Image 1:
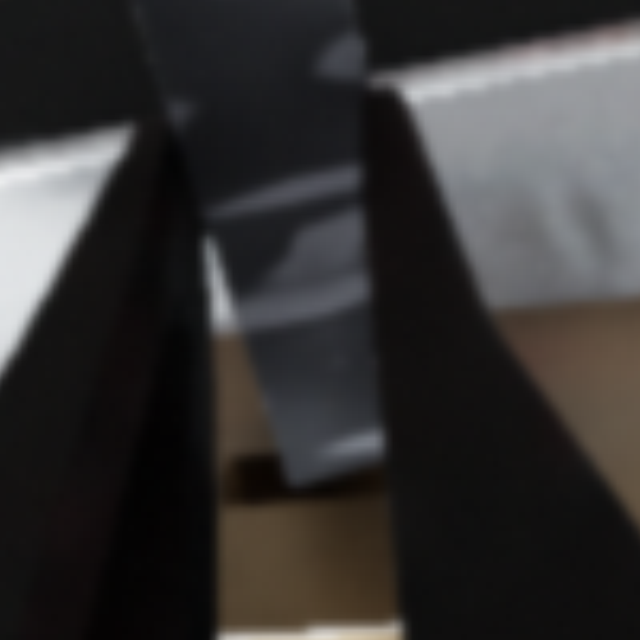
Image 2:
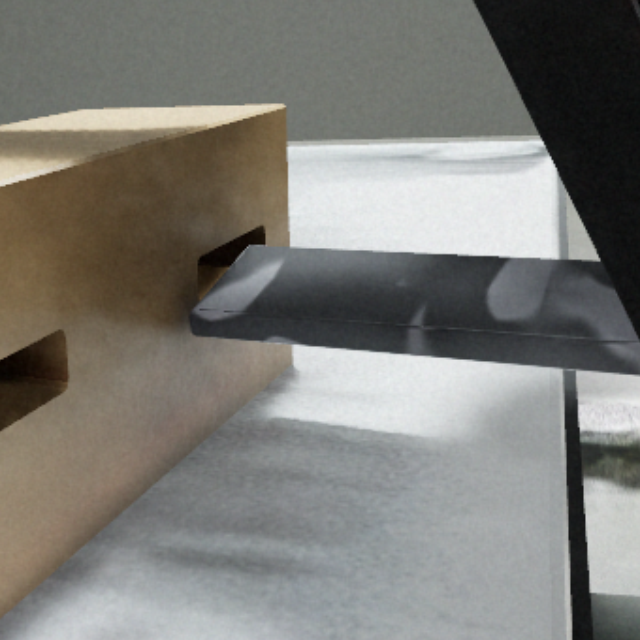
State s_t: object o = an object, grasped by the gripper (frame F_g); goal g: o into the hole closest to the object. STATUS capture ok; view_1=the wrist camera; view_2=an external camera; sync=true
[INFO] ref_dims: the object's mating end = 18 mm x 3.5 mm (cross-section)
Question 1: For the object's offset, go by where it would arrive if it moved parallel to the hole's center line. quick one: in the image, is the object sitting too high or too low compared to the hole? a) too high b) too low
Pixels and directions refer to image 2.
b

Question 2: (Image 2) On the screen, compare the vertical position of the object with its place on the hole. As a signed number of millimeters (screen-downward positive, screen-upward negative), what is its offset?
+3.0 mm

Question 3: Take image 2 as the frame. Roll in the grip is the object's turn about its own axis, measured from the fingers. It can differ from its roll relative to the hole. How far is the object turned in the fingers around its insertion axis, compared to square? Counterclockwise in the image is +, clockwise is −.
11°

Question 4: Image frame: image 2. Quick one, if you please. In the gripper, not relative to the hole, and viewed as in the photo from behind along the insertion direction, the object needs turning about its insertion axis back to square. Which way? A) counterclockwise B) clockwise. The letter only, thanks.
B

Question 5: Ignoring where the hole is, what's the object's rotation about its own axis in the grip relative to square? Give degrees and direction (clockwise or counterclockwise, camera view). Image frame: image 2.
11° counterclockwise

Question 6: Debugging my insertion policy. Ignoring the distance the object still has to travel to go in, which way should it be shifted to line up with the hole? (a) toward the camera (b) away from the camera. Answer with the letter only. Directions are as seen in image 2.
b

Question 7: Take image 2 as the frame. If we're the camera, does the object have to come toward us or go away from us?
away from us

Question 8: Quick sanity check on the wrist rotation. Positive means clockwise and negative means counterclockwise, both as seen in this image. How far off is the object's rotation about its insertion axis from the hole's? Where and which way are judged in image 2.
-11°

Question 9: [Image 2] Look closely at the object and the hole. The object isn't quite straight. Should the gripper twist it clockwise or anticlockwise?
clockwise
